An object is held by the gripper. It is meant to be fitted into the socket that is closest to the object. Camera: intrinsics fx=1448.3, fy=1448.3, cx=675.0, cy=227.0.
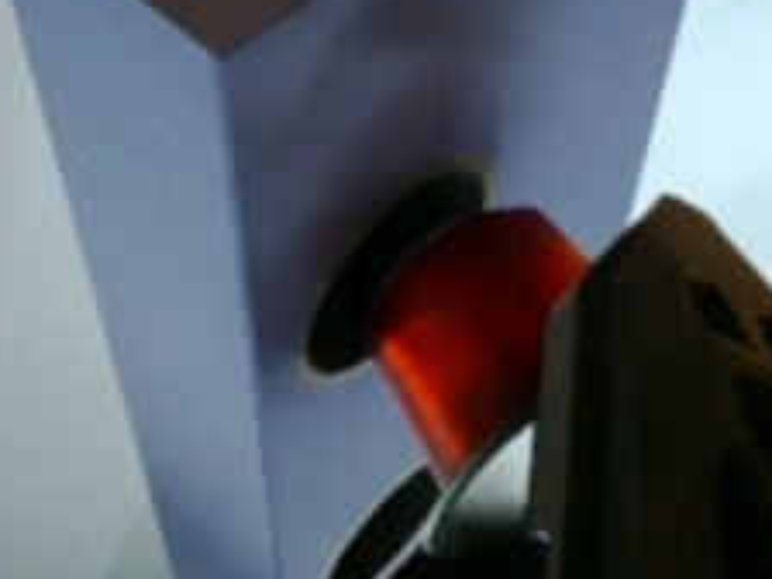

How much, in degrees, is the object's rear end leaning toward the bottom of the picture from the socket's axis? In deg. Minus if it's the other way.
13

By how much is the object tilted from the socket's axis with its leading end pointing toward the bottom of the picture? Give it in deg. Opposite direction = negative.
-13

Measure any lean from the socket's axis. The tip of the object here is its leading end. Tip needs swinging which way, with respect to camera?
Toward the camera.

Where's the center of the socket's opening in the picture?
[400, 272]

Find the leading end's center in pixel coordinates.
[435, 254]

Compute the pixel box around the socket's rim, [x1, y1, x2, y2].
[306, 167, 485, 374]

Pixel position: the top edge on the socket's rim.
[480, 173]

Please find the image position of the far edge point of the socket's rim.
[434, 297]

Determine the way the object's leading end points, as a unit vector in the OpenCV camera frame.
[-0.61, -0.72, 0.34]

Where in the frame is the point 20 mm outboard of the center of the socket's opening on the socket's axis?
[540, 383]

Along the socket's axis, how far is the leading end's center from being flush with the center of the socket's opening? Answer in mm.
1.8 mm

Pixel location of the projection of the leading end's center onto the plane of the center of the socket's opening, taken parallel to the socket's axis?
[423, 245]

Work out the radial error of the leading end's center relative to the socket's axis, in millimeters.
3.9
